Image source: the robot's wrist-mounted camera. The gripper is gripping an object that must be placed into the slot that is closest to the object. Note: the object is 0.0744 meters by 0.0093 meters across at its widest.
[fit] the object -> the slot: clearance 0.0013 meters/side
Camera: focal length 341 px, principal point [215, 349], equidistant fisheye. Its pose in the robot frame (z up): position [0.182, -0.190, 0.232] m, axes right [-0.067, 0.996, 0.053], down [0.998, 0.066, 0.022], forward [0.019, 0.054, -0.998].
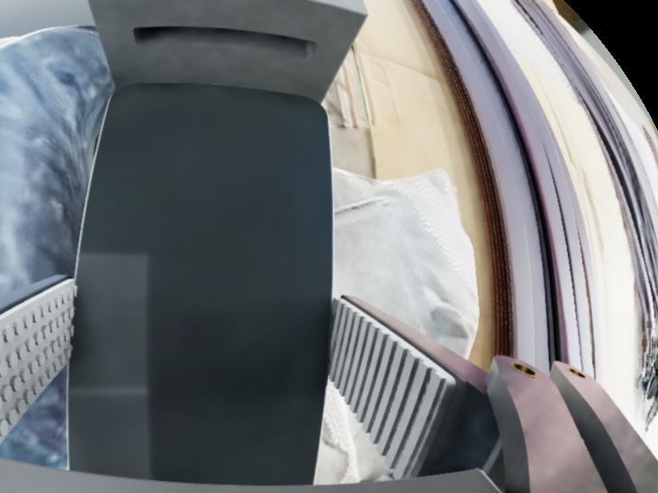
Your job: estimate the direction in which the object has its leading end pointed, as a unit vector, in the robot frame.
[-1.00, 0.00, 0.00]
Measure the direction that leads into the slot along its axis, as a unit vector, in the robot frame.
[-1.00, 0.00, 0.00]
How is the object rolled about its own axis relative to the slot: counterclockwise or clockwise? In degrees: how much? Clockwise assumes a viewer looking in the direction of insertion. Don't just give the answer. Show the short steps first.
Across its leading end, its midline runs from [125, 88] to [314, 104]
Matched to the slot, that would run from [125, 88] to [314, 104]
So it's rolled about 0°
So: 0°
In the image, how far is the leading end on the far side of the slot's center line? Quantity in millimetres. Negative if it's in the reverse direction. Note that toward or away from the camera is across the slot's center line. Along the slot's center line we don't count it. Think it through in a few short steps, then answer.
Leading end at [220, 90], slot at [225, 38]
Gap along the axis ≈ 40.4 mm
Pushed straight in, it lands at [226, 26]
Its miss has a component of 11.8 px toward the camera
Scale that way ≈ 1.67 px/mm
Offset = 11.8 / 1.67 = 7.1 mm
So: -7.1
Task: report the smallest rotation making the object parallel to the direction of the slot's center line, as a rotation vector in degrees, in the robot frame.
[0, 0, 0]
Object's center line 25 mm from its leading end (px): [215, 145]
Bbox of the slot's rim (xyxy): [132, 27, 318, 60]
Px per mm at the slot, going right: 2.4
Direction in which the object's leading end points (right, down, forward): [0.07, -1.00, -0.02]
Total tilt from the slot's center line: 0°
